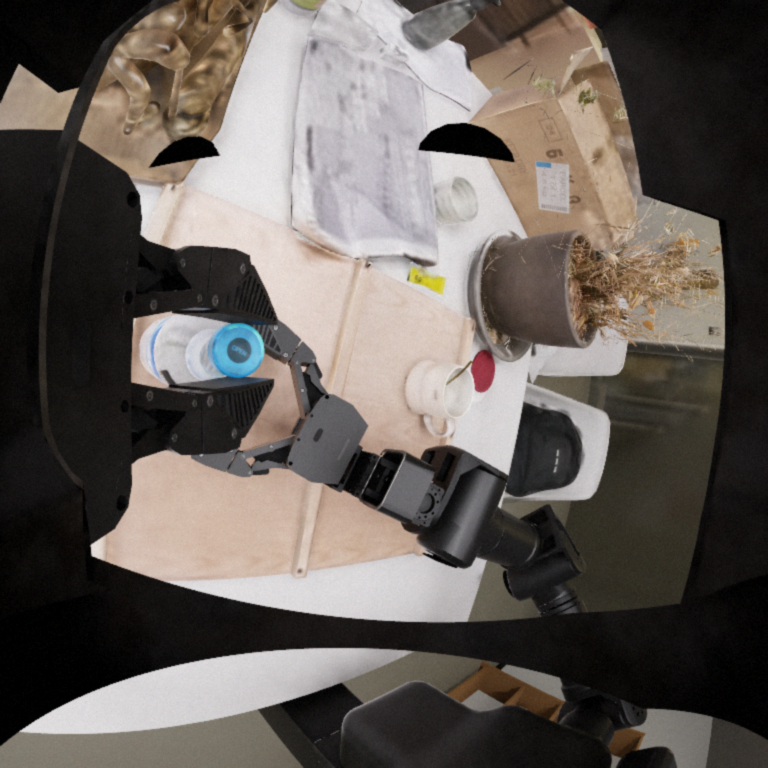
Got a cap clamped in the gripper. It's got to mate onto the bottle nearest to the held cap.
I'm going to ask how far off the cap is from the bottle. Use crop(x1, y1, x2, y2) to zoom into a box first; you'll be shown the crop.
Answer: crop(180, 270, 290, 380)
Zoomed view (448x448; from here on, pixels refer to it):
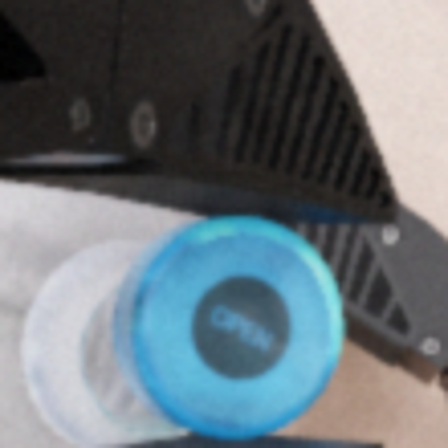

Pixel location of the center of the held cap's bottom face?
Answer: (214, 325)

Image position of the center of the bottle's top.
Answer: (155, 354)

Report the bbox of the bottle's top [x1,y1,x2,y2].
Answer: [73, 267, 234, 440]

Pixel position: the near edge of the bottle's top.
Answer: (73, 343)

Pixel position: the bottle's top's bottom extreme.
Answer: (144, 440)

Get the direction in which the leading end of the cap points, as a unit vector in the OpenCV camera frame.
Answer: [-0.58, -0.10, 0.81]

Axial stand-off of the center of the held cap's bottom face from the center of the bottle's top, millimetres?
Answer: 4 mm

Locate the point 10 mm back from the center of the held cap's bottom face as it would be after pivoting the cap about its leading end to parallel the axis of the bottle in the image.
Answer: (238, 327)

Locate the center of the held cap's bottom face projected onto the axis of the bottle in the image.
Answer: (162, 355)

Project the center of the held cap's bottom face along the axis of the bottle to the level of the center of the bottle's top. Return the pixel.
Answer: (206, 324)

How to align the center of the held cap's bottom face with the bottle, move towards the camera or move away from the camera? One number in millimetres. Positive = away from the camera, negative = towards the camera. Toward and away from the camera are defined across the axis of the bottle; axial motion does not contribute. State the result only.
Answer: -7

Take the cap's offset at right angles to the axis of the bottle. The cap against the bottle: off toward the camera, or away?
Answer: away

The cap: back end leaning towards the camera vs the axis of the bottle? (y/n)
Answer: yes

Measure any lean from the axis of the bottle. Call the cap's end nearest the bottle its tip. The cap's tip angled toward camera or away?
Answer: away
